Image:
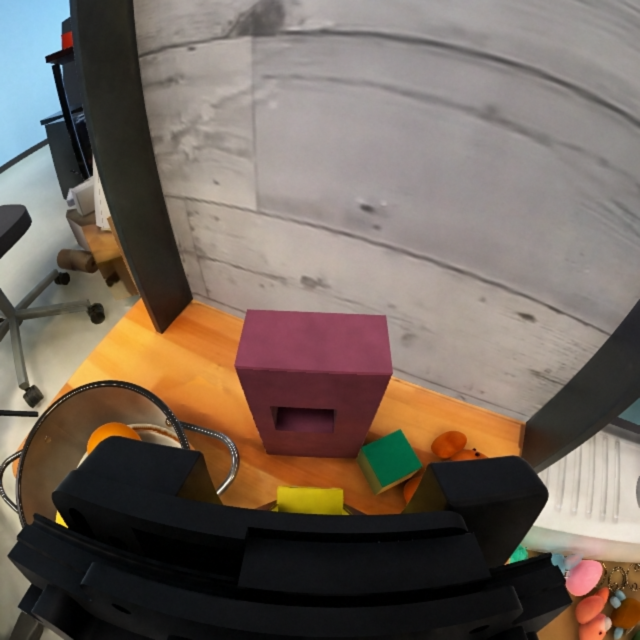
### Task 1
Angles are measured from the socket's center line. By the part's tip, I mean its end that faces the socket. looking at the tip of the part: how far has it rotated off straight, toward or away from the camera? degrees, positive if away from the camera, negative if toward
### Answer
-13°
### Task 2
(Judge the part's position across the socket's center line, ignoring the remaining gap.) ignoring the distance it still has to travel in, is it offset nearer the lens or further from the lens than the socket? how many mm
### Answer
further from the lens, 2 mm
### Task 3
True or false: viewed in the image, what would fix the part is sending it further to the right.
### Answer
False
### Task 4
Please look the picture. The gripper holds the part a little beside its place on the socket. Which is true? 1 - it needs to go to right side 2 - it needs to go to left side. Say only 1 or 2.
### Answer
2
